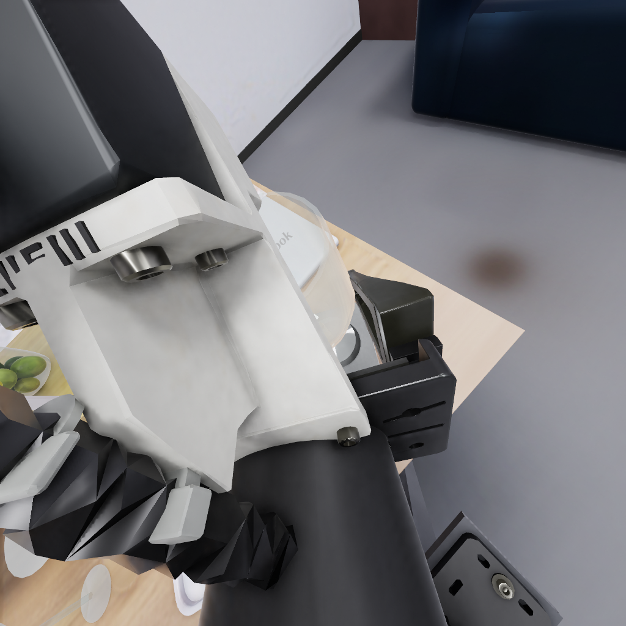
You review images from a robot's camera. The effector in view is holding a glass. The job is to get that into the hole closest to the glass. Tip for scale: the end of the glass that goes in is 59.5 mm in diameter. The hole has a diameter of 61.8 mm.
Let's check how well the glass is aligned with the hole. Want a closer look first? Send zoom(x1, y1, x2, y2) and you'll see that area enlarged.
zoom(290, 270, 400, 380)
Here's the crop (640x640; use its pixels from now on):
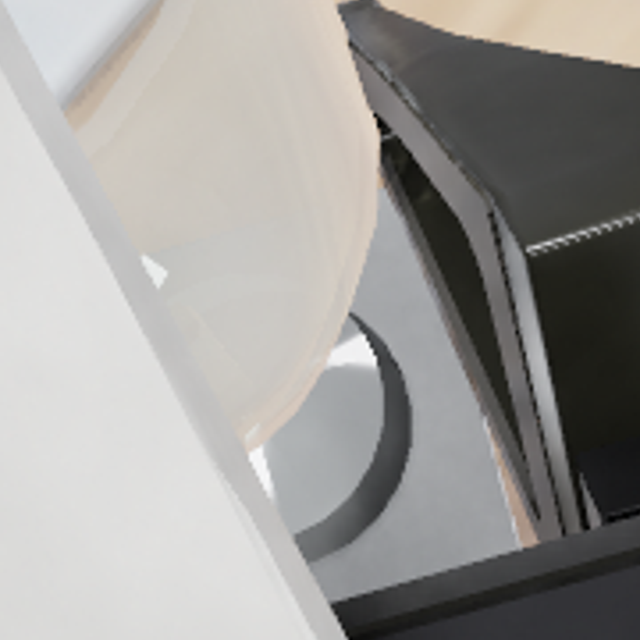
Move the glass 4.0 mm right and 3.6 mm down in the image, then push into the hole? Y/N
No. Swing the glass's back end 5 deg left and 3 deg up in the image, pivoting on its leading end. Then make that move, and push it straight in.
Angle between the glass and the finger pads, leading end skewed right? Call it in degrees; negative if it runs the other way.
-1
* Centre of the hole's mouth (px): (269, 424)
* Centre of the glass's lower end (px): (244, 403)
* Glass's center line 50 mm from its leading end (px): (200, 353)
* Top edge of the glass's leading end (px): (239, 272)
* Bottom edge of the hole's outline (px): (275, 569)
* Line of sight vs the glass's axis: 14 deg
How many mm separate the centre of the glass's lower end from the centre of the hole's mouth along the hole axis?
Can't tell exactly at this size: about 0 to 12 mm. A closer look would settle it.
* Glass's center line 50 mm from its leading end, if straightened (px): (178, 341)
